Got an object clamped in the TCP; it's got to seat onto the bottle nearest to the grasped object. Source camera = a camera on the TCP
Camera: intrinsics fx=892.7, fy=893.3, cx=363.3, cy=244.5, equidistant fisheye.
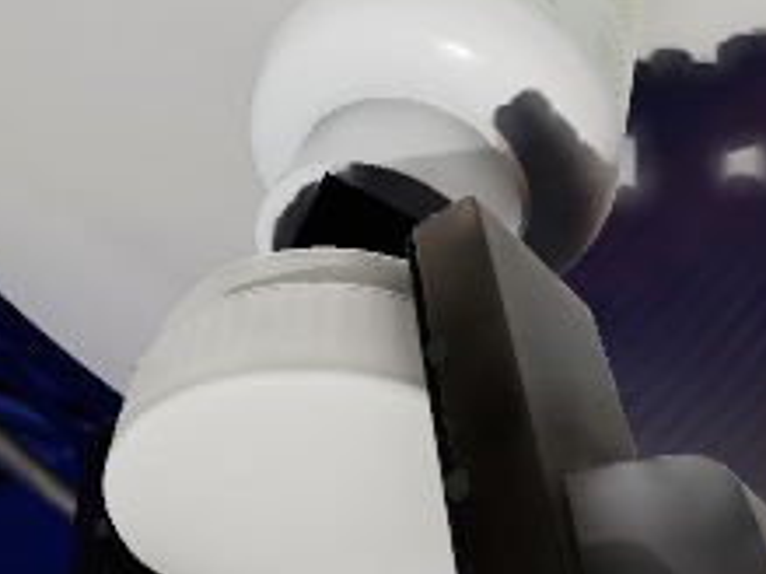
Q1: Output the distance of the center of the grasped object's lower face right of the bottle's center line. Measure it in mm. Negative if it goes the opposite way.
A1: +1.7
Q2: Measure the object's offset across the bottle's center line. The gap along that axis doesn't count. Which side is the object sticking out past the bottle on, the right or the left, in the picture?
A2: right
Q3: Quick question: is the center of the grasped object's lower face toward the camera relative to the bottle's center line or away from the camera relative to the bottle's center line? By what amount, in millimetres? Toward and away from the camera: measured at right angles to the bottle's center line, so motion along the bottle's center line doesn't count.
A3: Toward, 7.4 mm
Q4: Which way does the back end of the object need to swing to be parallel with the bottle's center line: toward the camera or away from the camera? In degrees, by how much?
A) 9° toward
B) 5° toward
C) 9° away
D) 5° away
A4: C
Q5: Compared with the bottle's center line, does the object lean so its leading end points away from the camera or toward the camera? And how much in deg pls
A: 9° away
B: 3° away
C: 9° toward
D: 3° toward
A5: A
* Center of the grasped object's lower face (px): (333, 390)
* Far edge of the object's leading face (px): (291, 491)
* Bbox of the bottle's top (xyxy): [257, 161, 498, 355]
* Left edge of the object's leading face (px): (157, 343)
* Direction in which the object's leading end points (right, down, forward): [0.03, -0.61, 0.79]
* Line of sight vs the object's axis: 47°
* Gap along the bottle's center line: 25.2 mm
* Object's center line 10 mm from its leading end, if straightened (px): (297, 469)
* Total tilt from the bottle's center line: 17°
